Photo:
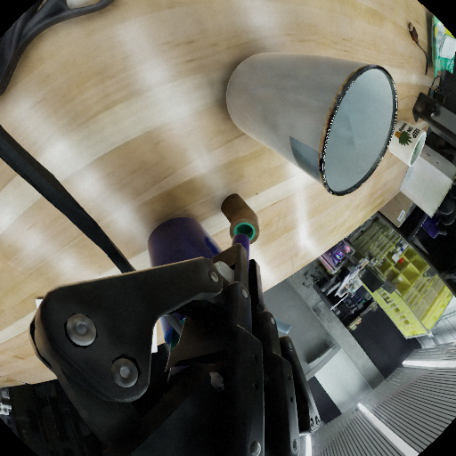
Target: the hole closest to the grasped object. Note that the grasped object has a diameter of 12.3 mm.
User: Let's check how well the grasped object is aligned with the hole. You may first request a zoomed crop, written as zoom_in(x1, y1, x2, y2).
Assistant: zoom_in(200, 180, 300, 280)
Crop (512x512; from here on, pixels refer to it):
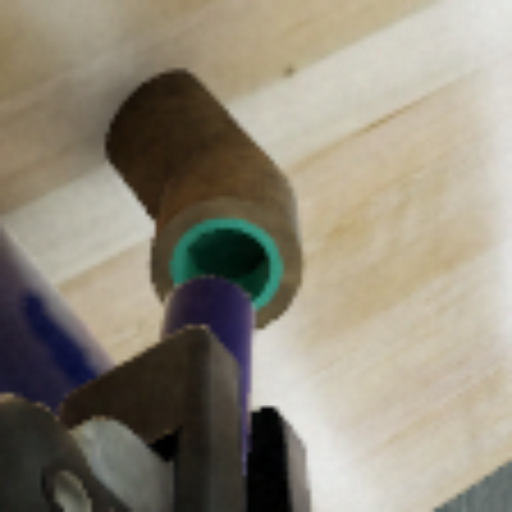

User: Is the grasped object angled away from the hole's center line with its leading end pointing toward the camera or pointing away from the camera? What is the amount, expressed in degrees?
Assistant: Can't tell exactly from this view: probably between 35.0° toward and 2.0° toward. I'd look again from closer, or from another side.

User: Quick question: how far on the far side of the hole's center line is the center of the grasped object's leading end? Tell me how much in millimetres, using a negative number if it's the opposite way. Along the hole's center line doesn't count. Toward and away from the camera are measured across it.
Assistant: -5

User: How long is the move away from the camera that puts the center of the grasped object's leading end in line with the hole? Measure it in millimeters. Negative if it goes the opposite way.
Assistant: 5

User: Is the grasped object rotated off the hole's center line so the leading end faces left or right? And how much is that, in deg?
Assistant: Hard to tell from this view: somewhere between 13.0° left and 20.0° right. A closer look or another angle would help.

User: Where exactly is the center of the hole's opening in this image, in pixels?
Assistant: (226, 269)

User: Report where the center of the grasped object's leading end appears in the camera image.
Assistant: (209, 311)

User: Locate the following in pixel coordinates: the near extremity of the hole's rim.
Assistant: (229, 228)

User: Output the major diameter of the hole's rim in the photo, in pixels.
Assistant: 89

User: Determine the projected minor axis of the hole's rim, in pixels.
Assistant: 80

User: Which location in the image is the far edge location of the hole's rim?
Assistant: (223, 309)

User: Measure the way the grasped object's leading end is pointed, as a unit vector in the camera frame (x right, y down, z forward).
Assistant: [0.11, -0.54, 0.83]

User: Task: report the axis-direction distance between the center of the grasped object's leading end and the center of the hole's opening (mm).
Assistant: 24

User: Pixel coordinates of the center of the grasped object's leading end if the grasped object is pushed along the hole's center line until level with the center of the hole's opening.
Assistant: (214, 240)

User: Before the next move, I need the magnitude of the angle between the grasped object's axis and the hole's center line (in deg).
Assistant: 8.9
